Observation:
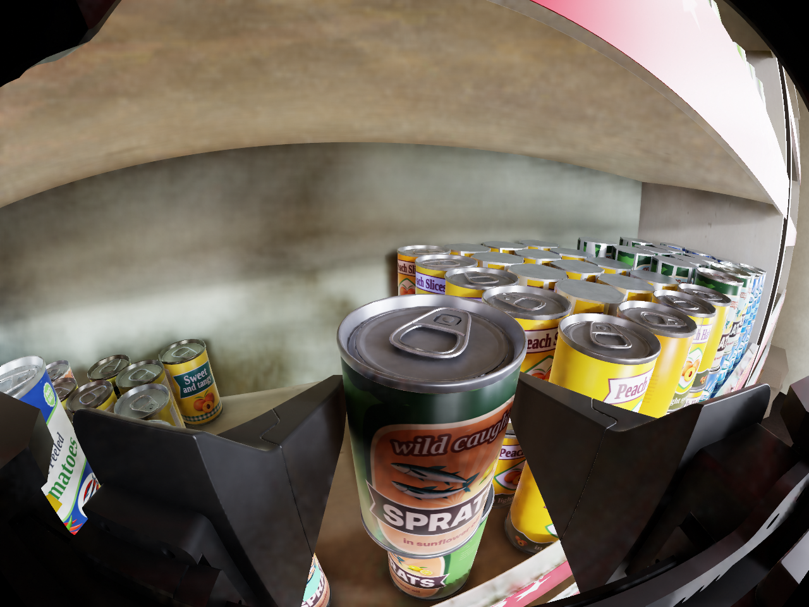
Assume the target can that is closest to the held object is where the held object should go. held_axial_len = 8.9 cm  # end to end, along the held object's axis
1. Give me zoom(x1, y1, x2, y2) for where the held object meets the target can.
zoom(220, 167, 660, 607)
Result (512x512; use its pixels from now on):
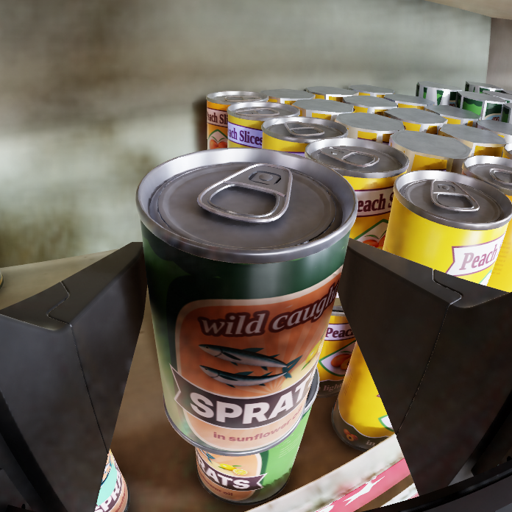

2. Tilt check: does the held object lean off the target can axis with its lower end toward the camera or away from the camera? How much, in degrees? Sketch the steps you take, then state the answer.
If it were straight, the held object would be seen about 35° from end-on
It's seen about 33° from end-on
Its tail end leans 35 - 33 = 2° toward the camera, so its lower end points away from the camera
So: away, 2°

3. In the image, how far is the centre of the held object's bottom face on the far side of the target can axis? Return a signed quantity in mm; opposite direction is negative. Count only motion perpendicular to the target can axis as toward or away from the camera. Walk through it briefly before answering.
Lower end at [234, 395], target can at [253, 374]
Gap along the axis ≈ 1.8 mm
Pushed straight on, it lands at [234, 398]
Its miss has a component of 24.9 px toward the camera
Scale that way ≈ 1.94 px/mm
Offset = 24.9 / 1.94 = 12.8 mm
So: -12.8

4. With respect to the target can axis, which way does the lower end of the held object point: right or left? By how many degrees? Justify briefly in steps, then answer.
Lower end at [234, 395]
50 mm back along its center line: [241, 304]
If it were straight, that would be at [238, 299]
The difference has a component of 2.8 px right
At about 3.39 px/mm, that's 2.8 / 3.39 = 0.8 mm
Its tail end leans asin(0.8 / 50) = 1° that way, so its lower end points left
So: left, 1°

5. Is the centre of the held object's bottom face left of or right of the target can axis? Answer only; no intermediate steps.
left

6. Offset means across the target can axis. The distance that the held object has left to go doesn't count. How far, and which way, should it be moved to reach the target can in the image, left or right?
6.8 mm right

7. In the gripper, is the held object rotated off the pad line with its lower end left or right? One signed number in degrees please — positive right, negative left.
0

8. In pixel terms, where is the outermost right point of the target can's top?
[319, 375]

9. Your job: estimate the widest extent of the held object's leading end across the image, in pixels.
142 px

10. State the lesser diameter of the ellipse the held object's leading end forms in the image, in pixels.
112 px

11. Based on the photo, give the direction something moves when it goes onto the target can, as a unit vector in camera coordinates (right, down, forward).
[0.01, 0.94, 0.34]

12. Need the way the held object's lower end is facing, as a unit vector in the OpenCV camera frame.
[0.00, 0.92, 0.38]

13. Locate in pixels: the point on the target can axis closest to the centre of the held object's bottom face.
[254, 371]
